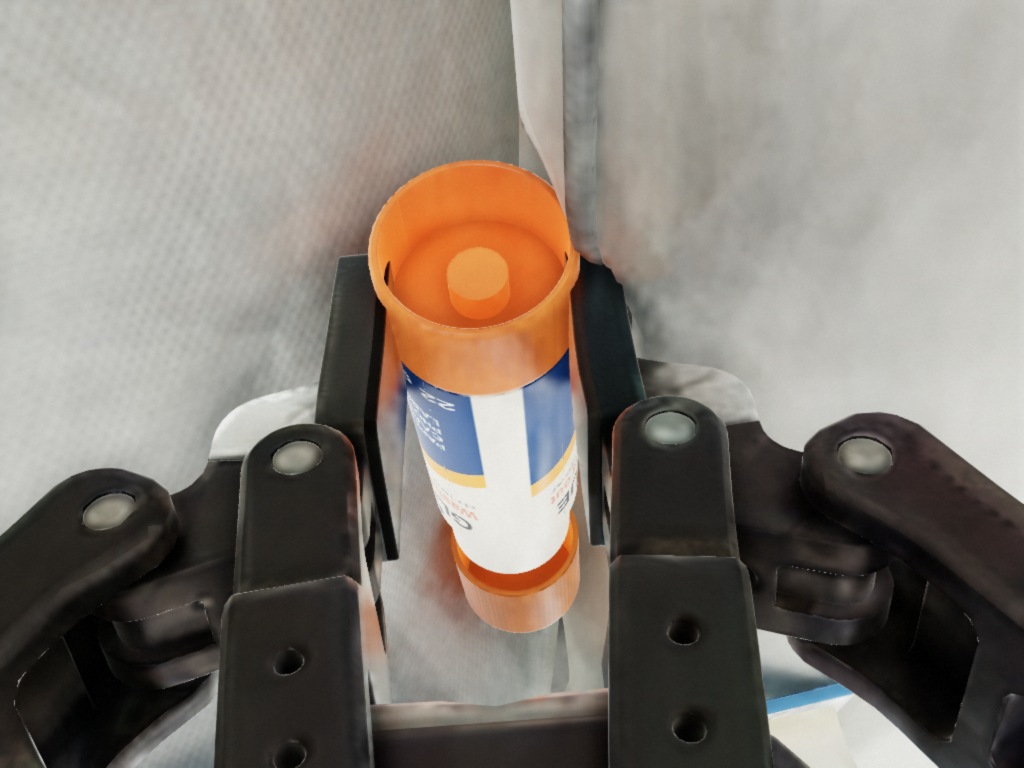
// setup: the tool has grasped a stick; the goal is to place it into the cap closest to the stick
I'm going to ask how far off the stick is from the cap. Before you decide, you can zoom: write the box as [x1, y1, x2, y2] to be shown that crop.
[310, 300, 750, 740]
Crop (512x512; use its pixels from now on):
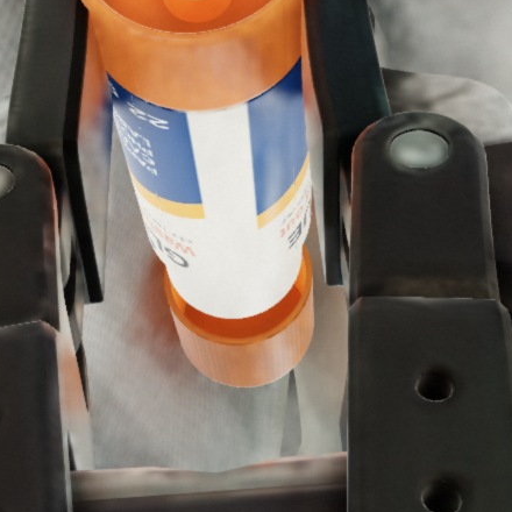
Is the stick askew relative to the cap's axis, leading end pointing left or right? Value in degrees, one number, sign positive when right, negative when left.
-1
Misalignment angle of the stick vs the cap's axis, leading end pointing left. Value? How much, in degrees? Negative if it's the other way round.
1
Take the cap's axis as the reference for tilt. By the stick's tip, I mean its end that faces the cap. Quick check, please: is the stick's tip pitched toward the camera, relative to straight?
No
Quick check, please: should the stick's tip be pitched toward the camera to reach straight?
Yes
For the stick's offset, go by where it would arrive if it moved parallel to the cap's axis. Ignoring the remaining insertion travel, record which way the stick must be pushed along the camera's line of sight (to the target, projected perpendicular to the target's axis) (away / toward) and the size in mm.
Away, 2 mm
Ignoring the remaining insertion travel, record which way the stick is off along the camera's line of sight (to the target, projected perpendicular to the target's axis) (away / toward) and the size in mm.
Toward, 2 mm
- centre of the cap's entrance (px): (237, 274)
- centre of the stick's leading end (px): (233, 252)
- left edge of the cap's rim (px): (170, 285)
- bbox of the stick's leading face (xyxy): [165, 189, 301, 318]
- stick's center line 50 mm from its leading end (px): (216, 127)
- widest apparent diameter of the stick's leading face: 137 px
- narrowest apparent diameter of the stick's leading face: 128 px
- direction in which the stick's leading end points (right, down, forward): [0.05, 0.45, 0.89]
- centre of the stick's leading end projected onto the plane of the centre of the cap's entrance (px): (238, 282)
